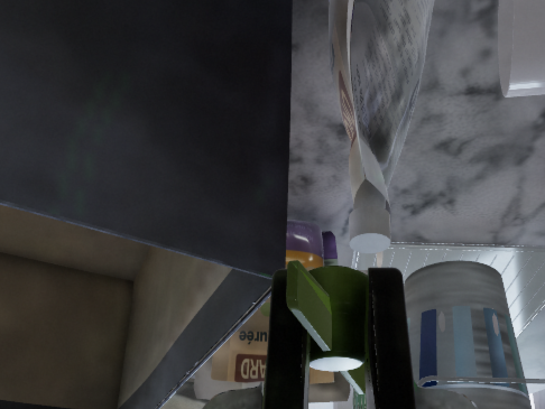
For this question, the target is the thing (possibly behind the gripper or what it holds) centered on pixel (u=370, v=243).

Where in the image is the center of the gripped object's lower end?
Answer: (333, 277)

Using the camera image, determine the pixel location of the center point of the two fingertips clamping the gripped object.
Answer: (334, 295)

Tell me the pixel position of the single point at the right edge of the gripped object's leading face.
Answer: (371, 276)

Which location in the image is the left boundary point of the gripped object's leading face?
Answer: (295, 278)

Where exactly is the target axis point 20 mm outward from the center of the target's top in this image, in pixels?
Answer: (371, 321)

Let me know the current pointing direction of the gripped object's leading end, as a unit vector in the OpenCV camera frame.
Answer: [0.01, -0.93, 0.36]

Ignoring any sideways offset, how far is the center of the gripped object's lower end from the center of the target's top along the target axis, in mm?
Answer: 11 mm

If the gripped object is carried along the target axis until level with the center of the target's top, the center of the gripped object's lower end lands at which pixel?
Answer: (333, 235)

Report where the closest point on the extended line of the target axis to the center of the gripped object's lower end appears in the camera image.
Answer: (370, 284)

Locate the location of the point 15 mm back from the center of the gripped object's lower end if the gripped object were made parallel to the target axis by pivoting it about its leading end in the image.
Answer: (332, 339)

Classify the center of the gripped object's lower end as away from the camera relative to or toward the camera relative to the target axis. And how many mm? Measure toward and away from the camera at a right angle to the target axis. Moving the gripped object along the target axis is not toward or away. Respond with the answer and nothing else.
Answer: toward, 4 mm

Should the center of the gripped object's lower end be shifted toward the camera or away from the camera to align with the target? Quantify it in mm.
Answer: away, 4 mm

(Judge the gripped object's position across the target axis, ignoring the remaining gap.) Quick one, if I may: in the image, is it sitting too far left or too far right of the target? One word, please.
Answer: left

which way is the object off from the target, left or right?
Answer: left
